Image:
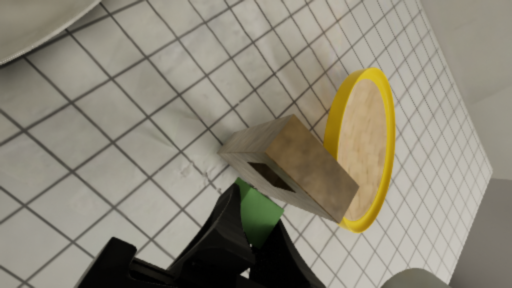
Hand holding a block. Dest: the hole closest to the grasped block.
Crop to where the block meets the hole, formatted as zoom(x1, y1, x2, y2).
zoom(220, 120, 330, 230)
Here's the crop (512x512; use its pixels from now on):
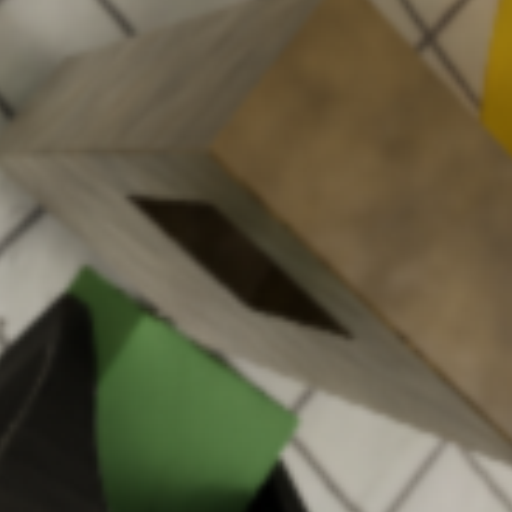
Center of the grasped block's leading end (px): [185, 335]
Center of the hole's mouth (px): [232, 262]
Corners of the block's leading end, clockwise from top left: [83, 261], [216, 355], [304, 421], [145, 311]
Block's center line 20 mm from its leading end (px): [117, 436]
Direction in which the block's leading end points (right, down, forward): [0.57, -0.81, 0.16]
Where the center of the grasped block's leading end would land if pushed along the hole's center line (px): [232, 270]

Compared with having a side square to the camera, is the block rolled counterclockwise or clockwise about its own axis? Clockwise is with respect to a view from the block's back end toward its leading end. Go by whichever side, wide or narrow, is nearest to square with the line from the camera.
Clockwise

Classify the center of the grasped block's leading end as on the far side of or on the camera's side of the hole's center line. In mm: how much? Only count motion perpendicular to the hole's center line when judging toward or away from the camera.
Hard to tell from this view: somewhere between 5 mm to the camera's side and 11 mm to the far side. A closer look or another angle would help.

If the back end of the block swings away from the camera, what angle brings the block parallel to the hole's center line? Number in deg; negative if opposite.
-9
